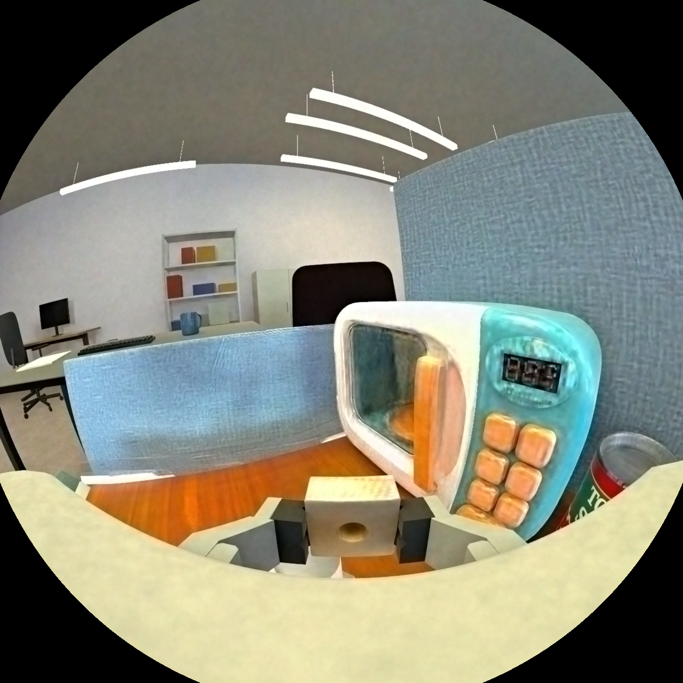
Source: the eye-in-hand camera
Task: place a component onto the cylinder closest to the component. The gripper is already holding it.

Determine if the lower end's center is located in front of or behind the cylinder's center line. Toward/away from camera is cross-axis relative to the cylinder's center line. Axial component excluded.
In front

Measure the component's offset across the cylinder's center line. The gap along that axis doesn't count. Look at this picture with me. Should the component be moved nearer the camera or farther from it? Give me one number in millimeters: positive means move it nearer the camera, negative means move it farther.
-4.2 mm

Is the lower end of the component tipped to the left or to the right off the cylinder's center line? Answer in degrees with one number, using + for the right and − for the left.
-2.9

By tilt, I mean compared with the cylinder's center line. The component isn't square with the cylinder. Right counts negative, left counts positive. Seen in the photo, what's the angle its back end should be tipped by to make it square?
2.9°

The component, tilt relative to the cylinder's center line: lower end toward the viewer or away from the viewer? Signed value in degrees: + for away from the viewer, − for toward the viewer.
-7.9

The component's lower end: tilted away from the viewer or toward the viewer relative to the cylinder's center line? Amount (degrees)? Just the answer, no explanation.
7.9° toward

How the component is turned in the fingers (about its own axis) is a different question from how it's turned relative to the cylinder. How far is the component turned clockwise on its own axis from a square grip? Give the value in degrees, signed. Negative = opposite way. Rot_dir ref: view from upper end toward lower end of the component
-0.9
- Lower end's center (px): (352, 544)
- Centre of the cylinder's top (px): (306, 558)
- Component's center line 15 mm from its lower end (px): (352, 517)
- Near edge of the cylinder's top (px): (308, 586)
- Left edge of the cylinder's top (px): (271, 559)
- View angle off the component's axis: 41.3°
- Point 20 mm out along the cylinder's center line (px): (298, 533)
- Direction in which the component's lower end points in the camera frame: [0.02, 1.00, 0.06]
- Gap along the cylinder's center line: 13.8 mm
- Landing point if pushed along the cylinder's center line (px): (352, 560)
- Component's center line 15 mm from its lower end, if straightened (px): (351, 521)
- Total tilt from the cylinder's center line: 8.4°
